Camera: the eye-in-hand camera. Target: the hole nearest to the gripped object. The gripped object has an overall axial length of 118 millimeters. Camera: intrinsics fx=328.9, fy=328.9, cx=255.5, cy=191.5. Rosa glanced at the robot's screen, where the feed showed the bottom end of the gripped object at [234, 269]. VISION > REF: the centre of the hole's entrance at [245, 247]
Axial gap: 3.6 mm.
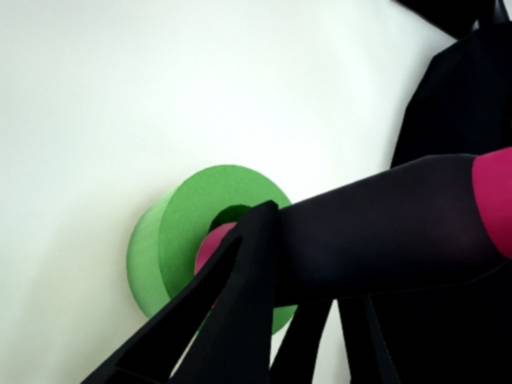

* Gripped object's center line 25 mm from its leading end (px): [268, 263]
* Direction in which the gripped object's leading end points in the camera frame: [-0.58, 0.27, 0.77]
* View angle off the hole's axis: 34.9°
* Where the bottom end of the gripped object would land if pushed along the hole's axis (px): [230, 270]
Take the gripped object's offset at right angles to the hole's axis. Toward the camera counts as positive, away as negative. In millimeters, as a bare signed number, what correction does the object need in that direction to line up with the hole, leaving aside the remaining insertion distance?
-10.6
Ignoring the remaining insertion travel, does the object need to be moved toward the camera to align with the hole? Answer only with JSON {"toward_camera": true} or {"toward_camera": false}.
{"toward_camera": false}
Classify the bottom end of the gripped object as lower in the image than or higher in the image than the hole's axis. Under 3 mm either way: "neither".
Lower
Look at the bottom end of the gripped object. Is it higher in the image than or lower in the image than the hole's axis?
Lower
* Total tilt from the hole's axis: 0.2°
